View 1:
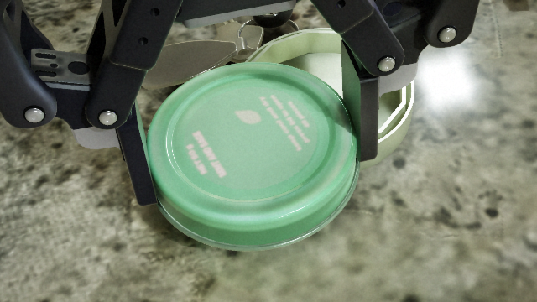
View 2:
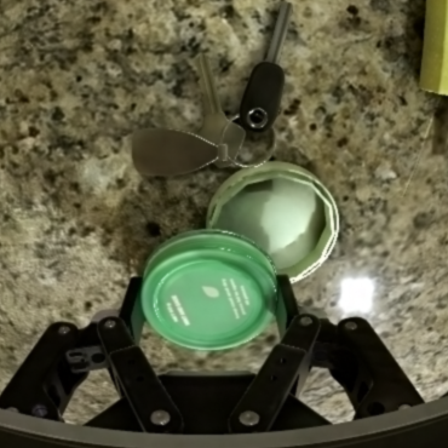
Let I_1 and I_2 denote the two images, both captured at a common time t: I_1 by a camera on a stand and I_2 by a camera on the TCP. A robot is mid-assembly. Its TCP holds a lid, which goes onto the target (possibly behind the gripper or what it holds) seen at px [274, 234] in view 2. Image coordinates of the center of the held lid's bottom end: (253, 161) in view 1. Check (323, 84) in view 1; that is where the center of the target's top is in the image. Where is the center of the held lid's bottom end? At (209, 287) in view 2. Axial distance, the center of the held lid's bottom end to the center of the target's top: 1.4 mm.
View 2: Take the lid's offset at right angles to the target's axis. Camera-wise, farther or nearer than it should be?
Farther
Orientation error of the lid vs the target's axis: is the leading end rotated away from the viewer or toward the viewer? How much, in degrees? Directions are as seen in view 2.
1.1° toward
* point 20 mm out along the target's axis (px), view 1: (322, 44)
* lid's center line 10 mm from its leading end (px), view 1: (251, 142)
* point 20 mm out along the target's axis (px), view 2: (280, 255)
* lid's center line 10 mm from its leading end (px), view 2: (209, 299)
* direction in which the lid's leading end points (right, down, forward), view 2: [0.03, -0.29, 0.96]
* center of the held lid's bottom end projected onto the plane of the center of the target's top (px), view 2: (209, 286)
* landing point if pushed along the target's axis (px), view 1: (253, 163)
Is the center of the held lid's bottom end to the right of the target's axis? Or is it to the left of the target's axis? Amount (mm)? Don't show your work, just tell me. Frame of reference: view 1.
26.9 mm left
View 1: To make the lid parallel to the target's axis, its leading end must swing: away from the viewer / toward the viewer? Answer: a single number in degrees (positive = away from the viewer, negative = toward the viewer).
-0.9
